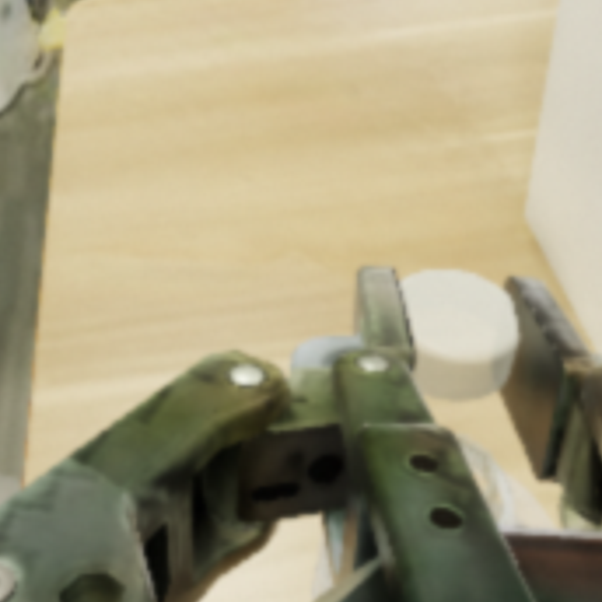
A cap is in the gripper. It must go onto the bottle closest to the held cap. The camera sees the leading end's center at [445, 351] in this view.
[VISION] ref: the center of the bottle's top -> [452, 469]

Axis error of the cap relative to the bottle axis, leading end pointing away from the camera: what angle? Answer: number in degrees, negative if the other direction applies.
-6
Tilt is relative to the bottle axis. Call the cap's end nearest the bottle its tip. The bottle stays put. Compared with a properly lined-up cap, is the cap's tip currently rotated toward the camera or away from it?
The tip is rotated 6° toward the camera.
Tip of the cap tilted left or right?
Left
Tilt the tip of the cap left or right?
Right
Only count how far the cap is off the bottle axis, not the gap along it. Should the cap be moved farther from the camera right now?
No
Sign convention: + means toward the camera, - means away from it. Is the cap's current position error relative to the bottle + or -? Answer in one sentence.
The error is -.
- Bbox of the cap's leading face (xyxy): [381, 307, 512, 401]
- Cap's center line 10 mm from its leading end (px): [454, 313]
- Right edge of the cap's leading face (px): [512, 364]
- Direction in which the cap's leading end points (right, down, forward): [-0.04, 0.78, 0.62]
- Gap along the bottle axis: 35.8 mm
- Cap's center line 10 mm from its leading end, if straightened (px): [449, 317]
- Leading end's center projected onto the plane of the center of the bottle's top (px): [436, 454]
